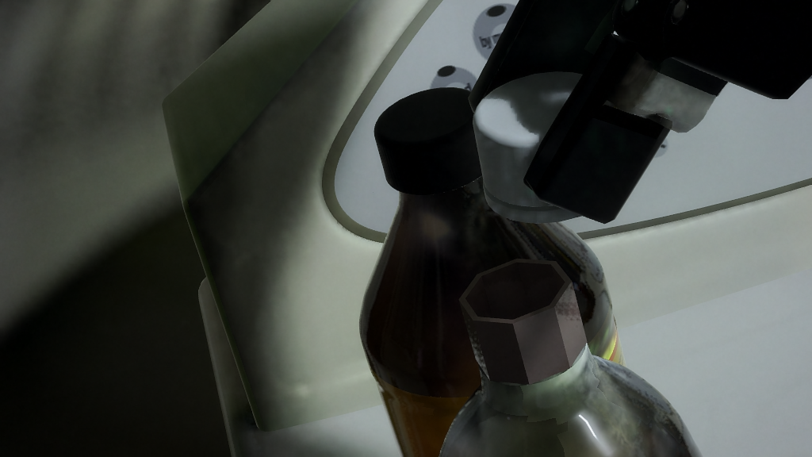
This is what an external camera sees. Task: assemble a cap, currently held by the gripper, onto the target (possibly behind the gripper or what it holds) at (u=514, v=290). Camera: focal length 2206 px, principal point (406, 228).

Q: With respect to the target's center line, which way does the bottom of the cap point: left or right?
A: Left
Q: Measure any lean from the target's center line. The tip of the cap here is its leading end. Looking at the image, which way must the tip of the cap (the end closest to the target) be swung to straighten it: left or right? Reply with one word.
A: right
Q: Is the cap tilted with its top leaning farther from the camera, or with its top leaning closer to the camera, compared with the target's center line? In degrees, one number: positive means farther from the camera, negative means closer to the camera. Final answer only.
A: -0.4
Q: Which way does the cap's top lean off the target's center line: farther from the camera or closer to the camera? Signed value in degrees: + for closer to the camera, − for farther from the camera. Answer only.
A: 0.4
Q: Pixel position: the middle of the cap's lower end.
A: (555, 184)
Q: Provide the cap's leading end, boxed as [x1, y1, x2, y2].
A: [485, 147, 626, 224]
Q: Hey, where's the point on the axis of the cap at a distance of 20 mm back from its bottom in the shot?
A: (540, 105)
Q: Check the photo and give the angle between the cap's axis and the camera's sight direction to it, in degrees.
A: 58.7 degrees
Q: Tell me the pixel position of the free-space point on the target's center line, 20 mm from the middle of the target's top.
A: (494, 215)
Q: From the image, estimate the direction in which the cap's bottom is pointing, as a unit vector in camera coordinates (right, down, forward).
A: [0.20, 0.83, 0.52]
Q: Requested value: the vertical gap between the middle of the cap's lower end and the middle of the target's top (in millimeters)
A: 24.6 mm
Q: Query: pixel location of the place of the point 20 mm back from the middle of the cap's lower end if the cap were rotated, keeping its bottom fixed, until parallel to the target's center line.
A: (536, 105)
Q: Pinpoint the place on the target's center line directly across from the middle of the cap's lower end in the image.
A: (490, 198)
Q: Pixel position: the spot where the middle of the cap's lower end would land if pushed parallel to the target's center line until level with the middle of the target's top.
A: (578, 277)
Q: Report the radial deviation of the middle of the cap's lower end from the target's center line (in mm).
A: 14.5 mm
